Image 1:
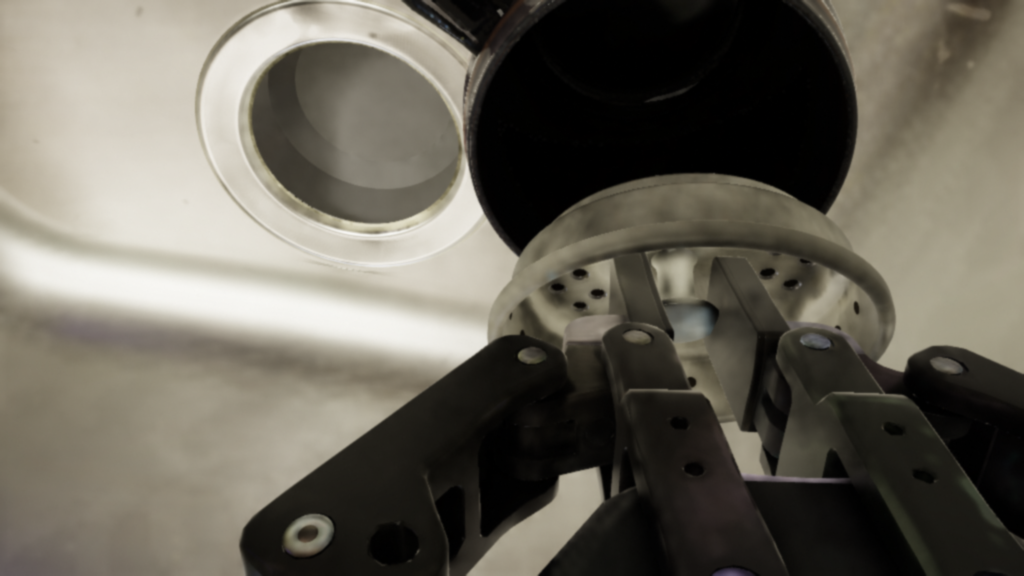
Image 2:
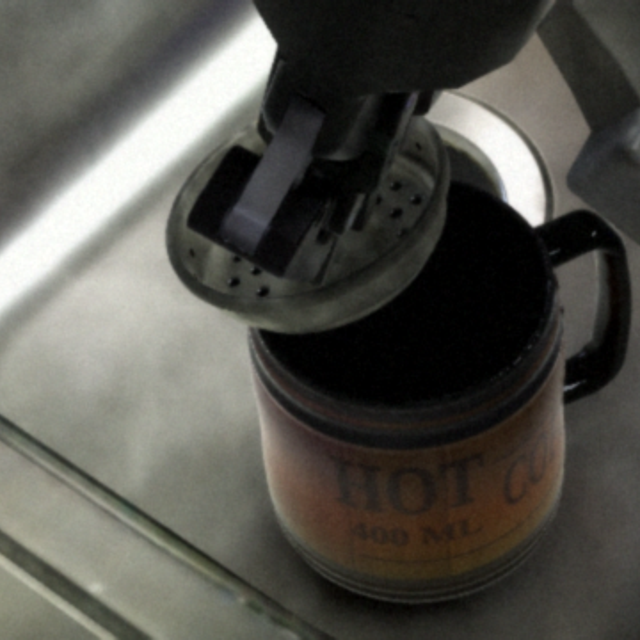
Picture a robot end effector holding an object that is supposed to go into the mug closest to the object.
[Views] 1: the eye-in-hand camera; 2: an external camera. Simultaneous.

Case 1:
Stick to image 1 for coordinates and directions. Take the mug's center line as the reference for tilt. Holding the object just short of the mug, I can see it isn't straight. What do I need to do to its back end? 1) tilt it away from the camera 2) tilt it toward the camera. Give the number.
2
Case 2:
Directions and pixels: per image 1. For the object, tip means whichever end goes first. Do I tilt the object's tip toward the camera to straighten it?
No.
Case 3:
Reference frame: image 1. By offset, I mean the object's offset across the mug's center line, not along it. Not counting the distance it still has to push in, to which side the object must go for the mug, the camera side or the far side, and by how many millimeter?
To the camera side, 20.1 mm.
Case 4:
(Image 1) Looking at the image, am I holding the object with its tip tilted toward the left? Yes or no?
No
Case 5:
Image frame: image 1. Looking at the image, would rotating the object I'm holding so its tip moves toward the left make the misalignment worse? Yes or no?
No
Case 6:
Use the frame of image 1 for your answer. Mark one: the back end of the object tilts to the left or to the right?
left
